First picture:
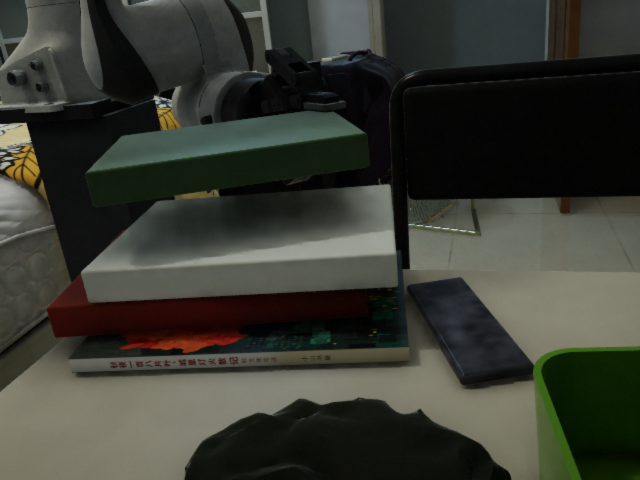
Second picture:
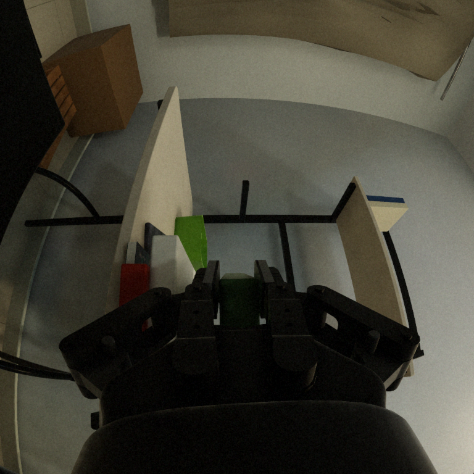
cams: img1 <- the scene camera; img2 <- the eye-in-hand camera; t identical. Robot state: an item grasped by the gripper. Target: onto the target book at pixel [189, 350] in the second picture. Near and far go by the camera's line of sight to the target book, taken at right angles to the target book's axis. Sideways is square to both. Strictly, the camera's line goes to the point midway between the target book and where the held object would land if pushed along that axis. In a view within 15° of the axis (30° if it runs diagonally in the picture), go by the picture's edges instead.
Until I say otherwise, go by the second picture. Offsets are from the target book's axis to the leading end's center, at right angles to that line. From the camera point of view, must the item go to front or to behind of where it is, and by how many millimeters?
To behind, 29.9 mm
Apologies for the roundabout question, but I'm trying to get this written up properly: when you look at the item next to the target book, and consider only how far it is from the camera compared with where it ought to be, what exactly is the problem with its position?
It's too close to the camera
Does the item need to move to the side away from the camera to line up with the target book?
Yes
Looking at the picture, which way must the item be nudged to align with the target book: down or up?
Up
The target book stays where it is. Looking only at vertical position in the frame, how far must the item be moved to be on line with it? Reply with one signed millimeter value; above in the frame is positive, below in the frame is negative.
+22.0 mm
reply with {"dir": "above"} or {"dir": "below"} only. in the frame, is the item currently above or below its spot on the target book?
{"dir": "below"}
